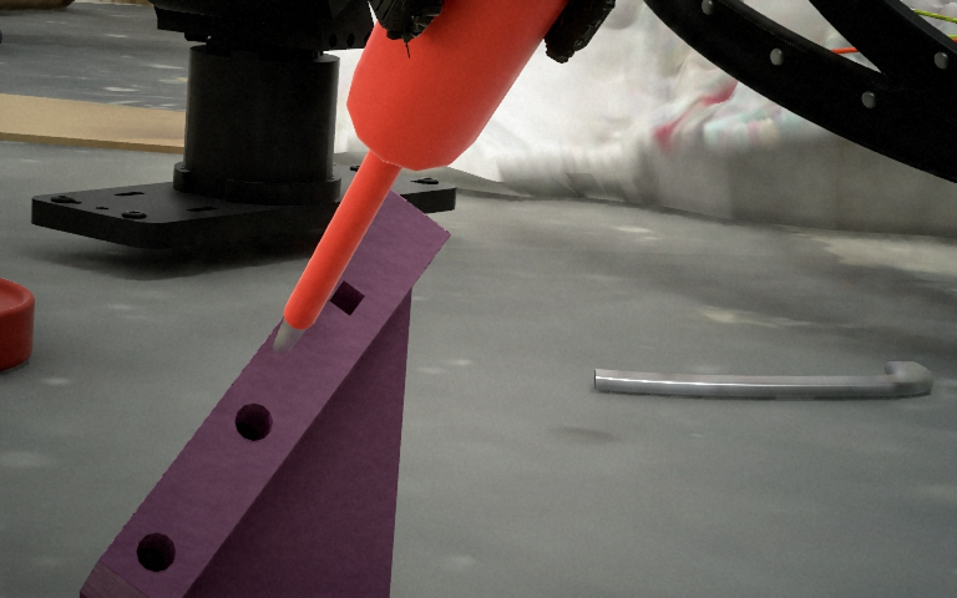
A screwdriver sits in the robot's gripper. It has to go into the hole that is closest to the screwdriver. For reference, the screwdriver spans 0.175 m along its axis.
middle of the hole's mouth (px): (253, 421)
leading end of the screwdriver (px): (281, 347)
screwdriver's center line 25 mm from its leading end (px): (313, 288)
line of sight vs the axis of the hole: 16.2 degrees
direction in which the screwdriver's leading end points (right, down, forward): [-0.29, 0.43, 0.86]
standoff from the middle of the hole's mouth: 17 mm
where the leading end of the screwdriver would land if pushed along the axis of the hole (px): (266, 369)
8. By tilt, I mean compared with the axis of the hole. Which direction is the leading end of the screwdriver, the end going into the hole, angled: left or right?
left
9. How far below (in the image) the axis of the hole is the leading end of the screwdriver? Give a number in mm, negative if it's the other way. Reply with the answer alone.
-10
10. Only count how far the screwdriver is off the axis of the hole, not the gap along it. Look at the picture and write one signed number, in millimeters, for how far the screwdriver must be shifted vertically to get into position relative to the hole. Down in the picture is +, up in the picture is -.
+10 mm
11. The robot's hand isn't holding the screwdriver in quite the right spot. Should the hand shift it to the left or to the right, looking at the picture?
It should shift it to the left.
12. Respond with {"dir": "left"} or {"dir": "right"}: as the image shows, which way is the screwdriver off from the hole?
{"dir": "right"}
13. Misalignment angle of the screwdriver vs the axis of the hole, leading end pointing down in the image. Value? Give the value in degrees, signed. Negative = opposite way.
9.4
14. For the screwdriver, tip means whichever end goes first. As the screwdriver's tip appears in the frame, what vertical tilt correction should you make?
Tip tilted up
